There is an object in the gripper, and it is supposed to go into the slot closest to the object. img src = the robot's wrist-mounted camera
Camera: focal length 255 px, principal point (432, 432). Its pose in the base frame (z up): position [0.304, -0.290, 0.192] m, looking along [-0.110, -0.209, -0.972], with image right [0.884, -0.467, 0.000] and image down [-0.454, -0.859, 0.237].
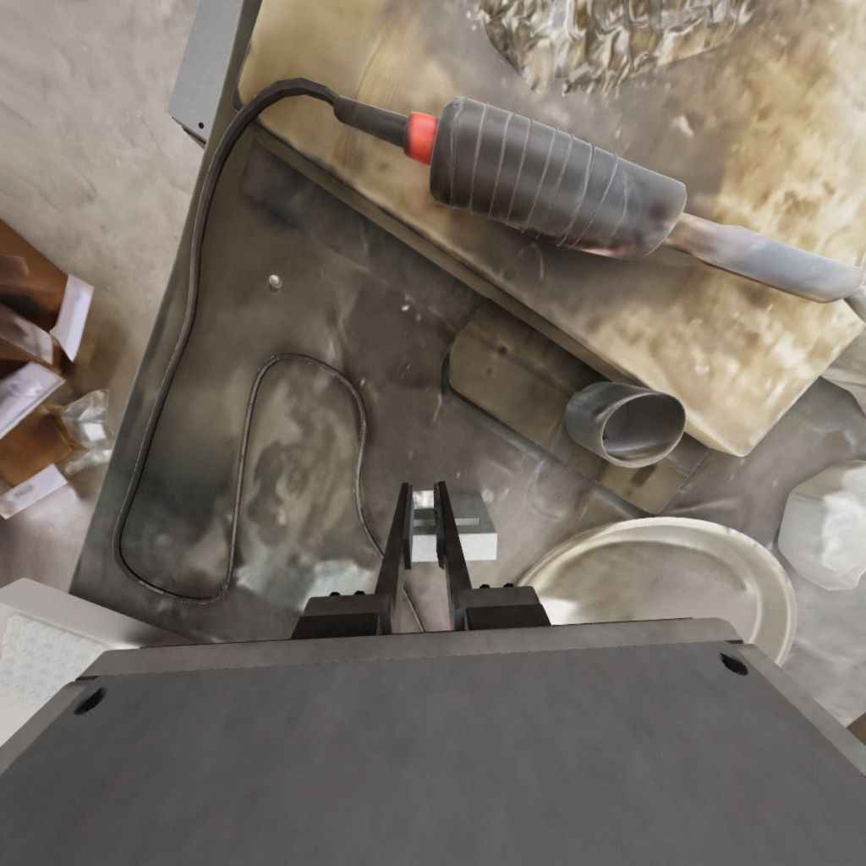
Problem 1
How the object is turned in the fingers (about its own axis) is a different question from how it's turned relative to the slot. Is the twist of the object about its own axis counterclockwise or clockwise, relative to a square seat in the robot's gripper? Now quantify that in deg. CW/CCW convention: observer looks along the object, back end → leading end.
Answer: counterclockwise, 0.2 degrees
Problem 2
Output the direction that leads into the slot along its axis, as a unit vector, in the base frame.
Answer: [-0.45, -0.90, 0.00]
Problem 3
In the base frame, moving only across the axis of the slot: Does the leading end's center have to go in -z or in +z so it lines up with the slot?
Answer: -z
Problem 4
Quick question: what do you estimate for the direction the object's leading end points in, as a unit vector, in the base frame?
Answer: [-0.42, -0.82, -0.38]
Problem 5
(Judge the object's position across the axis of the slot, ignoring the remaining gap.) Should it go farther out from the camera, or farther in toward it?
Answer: Farther out from the camera, 3.4 mm.
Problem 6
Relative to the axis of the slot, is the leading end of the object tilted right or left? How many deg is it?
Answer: right, 0.9 degrees
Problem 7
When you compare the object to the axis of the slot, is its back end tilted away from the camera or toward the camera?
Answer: toward
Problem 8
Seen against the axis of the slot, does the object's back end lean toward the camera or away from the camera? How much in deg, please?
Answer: toward, 22.4 degrees
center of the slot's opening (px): (422, 522)
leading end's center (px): (424, 506)
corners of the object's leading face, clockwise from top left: (412, 504), (436, 503), (436, 508), (412, 509)
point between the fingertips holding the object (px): (424, 496)
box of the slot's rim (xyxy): [408, 519, 436, 526]
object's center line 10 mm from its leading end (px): (424, 496)
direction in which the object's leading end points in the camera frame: [0.02, 0.81, 0.59]
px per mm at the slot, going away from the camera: 0.9
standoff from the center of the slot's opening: 14.0 mm
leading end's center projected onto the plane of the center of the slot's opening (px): (425, 525)
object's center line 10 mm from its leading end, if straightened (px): (424, 492)
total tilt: 22.4 degrees
